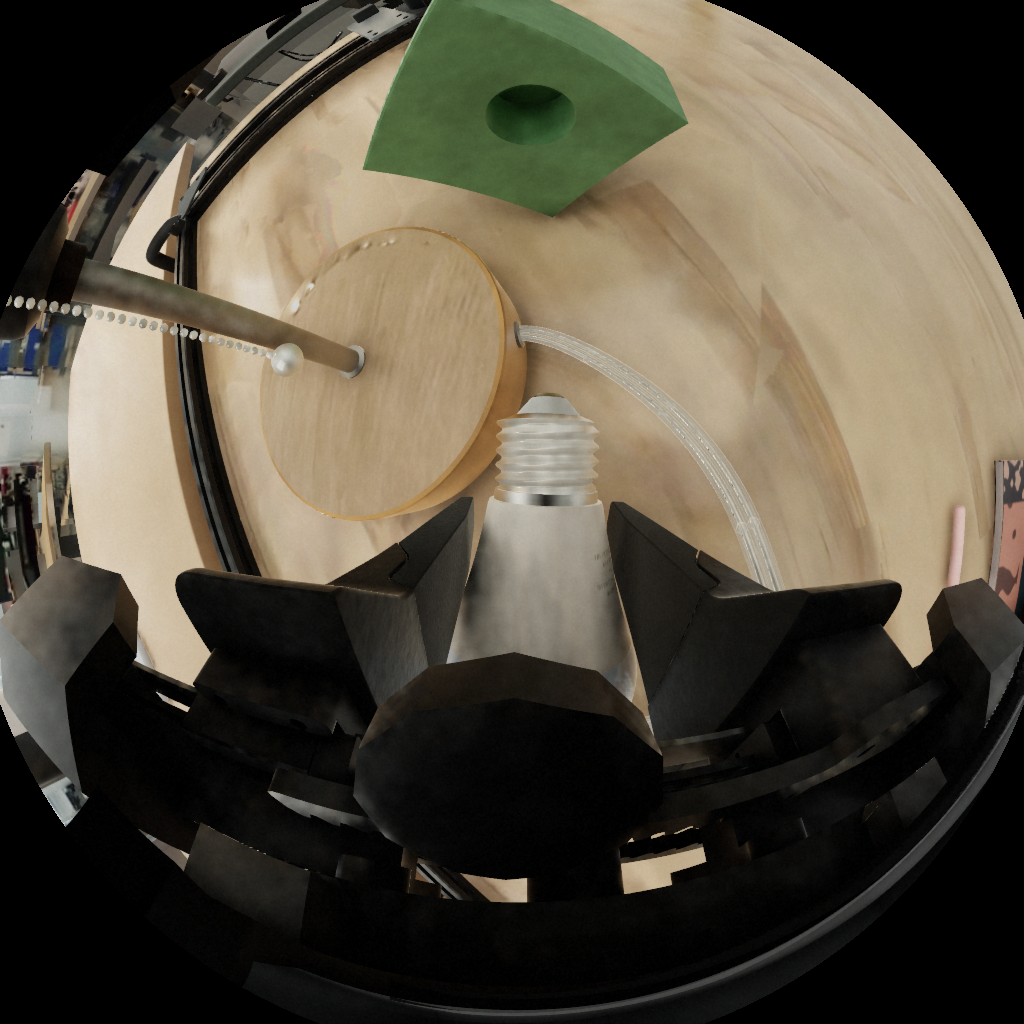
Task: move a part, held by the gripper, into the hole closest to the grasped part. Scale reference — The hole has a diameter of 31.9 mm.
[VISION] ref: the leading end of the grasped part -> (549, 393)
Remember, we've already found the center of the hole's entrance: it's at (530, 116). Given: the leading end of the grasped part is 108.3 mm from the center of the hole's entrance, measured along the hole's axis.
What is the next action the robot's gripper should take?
Swing the part's rear end 3° toward the camera, pivoting on its leading end. Shift the part 3 mm left and 3 mm toward the camera. Then guide it straight in.
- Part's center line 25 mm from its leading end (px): (546, 489)
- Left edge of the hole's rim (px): (485, 119)
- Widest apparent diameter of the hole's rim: 91 px
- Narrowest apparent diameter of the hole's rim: 61 px
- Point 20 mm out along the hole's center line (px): (531, 147)
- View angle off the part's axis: 81°
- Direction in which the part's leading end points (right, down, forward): [0.03, -0.99, -0.16]
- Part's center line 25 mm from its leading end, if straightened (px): (548, 490)
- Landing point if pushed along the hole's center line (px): (540, 121)
